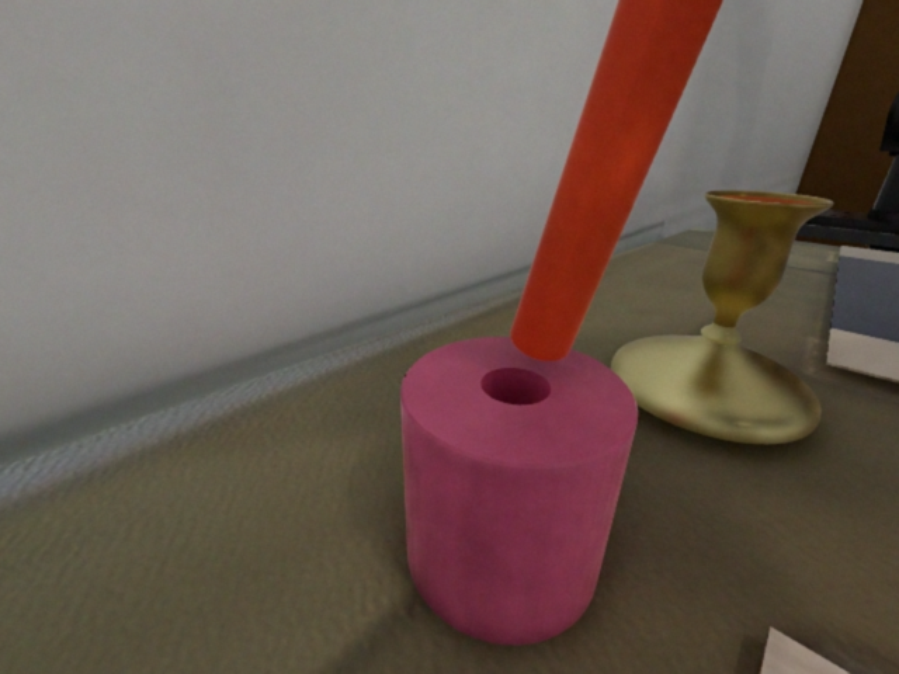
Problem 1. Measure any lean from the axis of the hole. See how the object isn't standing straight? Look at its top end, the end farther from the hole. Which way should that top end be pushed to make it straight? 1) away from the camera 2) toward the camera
1

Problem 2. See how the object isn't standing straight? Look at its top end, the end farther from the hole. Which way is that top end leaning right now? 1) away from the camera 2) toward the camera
2

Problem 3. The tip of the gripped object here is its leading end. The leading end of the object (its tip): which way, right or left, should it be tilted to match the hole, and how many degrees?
Right, 11°

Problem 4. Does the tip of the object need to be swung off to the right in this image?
Yes.

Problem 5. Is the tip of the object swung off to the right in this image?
No.

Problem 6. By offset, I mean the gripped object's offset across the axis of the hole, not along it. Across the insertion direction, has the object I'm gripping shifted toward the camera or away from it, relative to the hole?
It has shifted away from the camera.

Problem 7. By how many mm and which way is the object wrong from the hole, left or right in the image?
3.7 mm right

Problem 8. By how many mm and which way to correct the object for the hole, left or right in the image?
3.7 mm left
